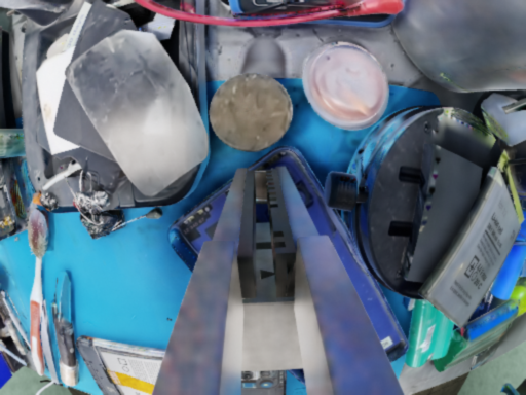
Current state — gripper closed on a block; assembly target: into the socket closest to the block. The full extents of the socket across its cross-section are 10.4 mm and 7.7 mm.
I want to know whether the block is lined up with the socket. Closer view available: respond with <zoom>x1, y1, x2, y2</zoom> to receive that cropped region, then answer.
<zoom>200, 160, 320, 280</zoom>
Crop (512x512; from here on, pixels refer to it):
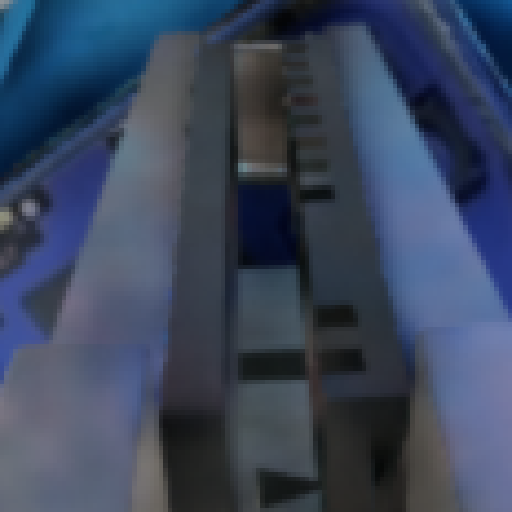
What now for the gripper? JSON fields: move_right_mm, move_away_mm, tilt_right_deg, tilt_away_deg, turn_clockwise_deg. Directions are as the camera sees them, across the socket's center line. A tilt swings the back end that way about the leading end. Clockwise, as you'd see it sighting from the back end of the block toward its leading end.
{"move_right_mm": 0.2, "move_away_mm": -0.8, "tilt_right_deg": 0, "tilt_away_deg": -1, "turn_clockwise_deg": -7}
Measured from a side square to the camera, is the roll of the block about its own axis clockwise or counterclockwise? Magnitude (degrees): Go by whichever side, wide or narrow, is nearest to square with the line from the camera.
Hard to tell from this view: probably between 10° clockwise and 19° counterclockwise. A closer look or another angle would help.
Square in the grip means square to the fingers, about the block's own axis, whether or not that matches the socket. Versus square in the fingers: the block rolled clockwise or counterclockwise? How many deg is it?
Can't tell exactly from this view: probably between 19° clockwise and 10° counterclockwise. A closer look or another angle would help.
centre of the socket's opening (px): (277, 365)
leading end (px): (268, 183)
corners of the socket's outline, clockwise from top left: (223, 352), (330, 348), (335, 378), (220, 382)
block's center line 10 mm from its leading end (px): (264, 73)
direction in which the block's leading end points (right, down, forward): [0.04, 0.98, 0.18]
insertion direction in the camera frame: [0.04, 0.98, 0.19]
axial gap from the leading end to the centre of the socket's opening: 17.3 mm
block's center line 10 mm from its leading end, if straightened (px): (264, 73)
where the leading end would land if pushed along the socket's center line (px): (275, 361)
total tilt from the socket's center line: 1°
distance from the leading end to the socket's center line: 0.8 mm
